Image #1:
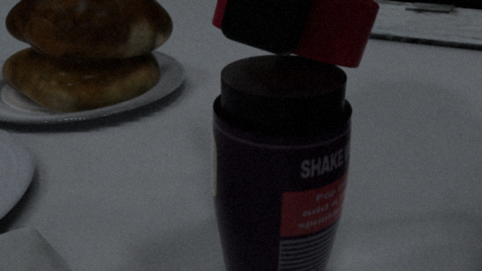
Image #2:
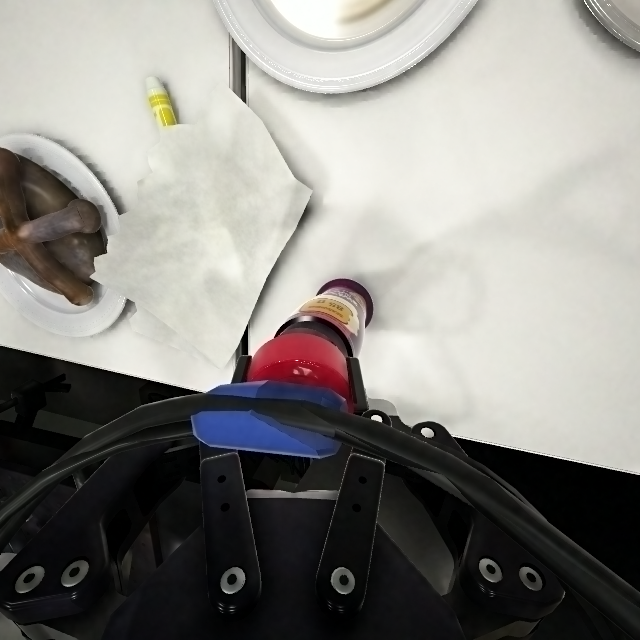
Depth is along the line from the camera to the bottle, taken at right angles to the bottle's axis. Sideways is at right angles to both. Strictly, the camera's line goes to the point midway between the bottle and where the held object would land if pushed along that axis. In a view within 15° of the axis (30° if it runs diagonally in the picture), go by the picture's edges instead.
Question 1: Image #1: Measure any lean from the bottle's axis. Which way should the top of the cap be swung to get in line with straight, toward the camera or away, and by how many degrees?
Toward the camera, 12°
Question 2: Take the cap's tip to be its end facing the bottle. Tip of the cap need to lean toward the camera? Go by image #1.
No
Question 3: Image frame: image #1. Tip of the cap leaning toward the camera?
Yes
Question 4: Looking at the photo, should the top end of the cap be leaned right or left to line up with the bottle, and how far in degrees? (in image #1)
Left, 15°
